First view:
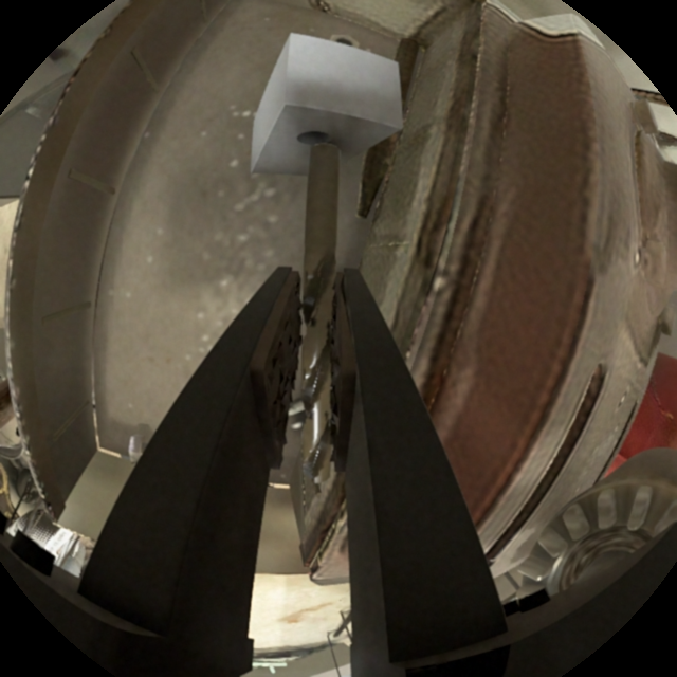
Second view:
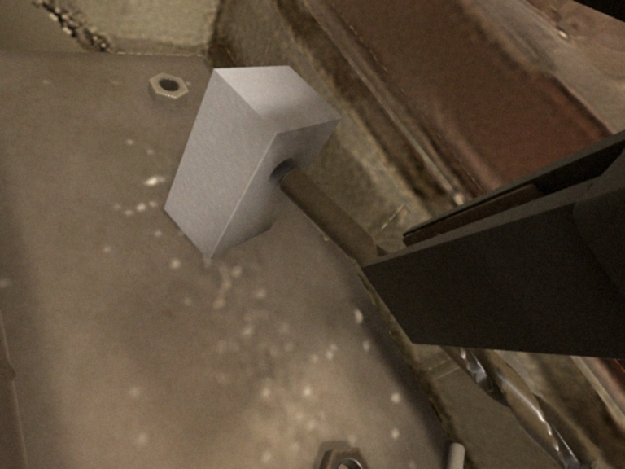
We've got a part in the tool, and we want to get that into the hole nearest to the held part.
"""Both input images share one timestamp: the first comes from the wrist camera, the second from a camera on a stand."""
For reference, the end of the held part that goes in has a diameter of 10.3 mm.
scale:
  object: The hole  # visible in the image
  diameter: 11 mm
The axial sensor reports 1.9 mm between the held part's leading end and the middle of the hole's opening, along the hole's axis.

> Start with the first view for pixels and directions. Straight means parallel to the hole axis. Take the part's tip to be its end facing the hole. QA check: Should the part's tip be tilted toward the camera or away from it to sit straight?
The tip should be tilted 7° toward the camera.
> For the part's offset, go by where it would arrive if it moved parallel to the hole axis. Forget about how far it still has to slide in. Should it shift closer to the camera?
Yes
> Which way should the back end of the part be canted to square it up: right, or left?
It should be canted right.
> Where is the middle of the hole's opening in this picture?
[314, 138]
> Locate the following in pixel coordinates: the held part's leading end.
[324, 149]
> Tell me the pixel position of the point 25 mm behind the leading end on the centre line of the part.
[321, 216]
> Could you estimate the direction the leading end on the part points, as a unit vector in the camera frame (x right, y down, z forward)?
[0.03, -0.99, -0.15]
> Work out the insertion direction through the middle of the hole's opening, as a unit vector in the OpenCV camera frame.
[0.00, -0.96, -0.28]
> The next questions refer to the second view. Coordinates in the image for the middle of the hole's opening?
[281, 170]
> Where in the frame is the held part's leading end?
[289, 178]
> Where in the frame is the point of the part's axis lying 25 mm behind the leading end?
[339, 226]
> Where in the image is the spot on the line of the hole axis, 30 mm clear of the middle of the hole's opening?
[343, 234]
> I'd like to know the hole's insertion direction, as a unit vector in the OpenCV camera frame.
[-0.67, -0.71, 0.19]
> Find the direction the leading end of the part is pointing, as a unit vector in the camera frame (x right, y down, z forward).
[-0.67, -0.67, 0.32]
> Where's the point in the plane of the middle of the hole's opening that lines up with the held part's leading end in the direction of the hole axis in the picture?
[286, 175]
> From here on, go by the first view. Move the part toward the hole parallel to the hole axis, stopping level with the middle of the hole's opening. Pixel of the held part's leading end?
[324, 144]
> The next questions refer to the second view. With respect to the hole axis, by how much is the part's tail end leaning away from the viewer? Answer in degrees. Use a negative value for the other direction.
-7
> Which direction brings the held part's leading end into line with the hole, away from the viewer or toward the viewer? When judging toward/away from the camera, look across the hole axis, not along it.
Toward
